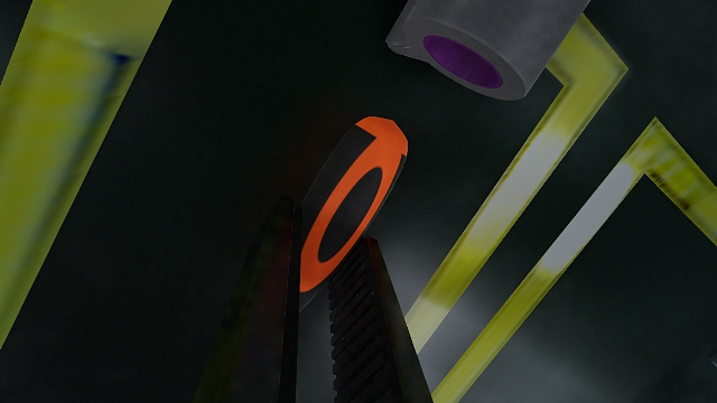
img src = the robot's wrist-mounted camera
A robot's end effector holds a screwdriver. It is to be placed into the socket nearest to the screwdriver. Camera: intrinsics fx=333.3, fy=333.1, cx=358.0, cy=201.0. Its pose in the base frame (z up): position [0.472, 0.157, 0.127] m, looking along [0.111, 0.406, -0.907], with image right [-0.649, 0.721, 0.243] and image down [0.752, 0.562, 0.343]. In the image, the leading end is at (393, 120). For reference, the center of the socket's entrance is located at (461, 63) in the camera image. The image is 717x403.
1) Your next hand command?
Move the screwdriver 8.2 mm right and 2.9 mm toward the camera. Then slide it straight in.
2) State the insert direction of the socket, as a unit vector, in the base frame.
[-0.99, -0.17, 0.00]
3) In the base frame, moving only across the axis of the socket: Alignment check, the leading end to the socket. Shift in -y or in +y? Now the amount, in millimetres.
+y, 6.3 mm
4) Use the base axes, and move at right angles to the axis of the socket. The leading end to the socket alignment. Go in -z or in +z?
+z
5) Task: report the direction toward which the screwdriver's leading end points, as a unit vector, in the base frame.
[-0.99, -0.16, 0.00]
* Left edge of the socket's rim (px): (426, 42)
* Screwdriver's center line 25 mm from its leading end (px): (350, 190)
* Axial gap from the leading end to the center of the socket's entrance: 22.8 mm
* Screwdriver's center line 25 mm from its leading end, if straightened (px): (350, 190)
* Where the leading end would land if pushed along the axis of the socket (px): (435, 51)
